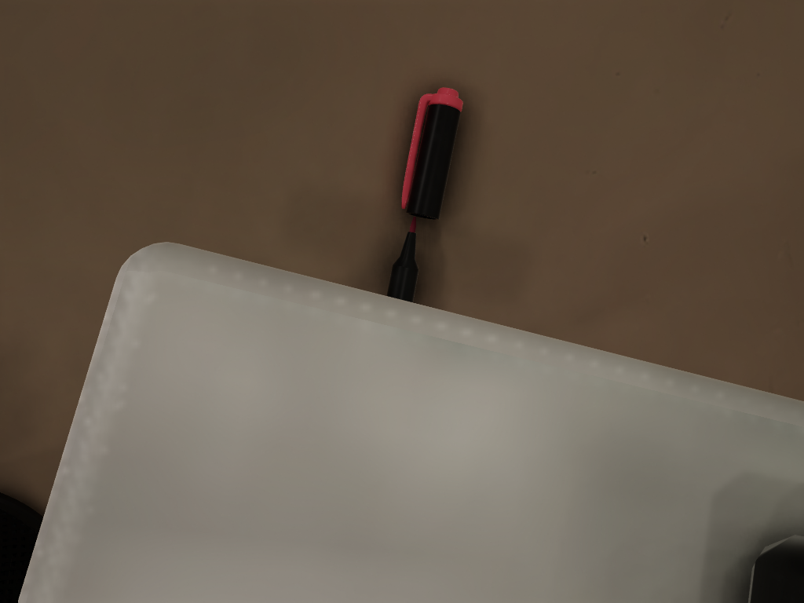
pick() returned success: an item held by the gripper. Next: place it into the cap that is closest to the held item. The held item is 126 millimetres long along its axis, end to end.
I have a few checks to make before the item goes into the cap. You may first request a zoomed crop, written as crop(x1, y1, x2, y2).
crop(380, 180, 490, 290)
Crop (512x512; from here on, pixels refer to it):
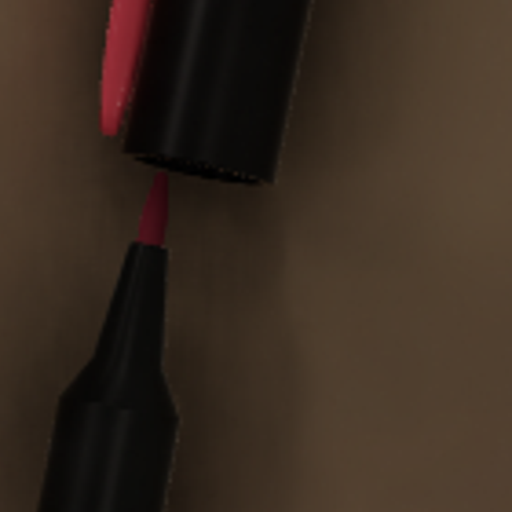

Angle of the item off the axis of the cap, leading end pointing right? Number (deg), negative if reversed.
-1

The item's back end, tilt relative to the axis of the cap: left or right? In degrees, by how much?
Right, 1 degree

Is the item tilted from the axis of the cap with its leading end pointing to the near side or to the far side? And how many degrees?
0 degrees

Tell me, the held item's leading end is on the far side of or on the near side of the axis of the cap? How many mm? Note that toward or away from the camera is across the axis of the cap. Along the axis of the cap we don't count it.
Unclear from this view: probably between 5.0 mm to the near side and 8.0 mm to the far side. I'd look again from closer, or from another side.

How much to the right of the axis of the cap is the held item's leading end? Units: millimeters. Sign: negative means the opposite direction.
-2.2

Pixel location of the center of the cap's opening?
(197, 170)

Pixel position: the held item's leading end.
(163, 170)

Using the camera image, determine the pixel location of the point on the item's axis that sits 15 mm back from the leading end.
(121, 395)

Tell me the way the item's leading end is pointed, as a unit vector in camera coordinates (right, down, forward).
[0.18, -0.98, -0.05]

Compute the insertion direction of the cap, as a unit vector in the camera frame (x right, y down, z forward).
[0.20, -0.98, -0.06]

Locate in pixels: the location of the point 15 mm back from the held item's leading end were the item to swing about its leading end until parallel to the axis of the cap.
(116, 394)

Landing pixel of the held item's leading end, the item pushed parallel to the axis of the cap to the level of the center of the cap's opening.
(165, 161)

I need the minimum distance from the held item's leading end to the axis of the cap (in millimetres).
2.7 mm

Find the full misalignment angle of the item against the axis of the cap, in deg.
1 degree
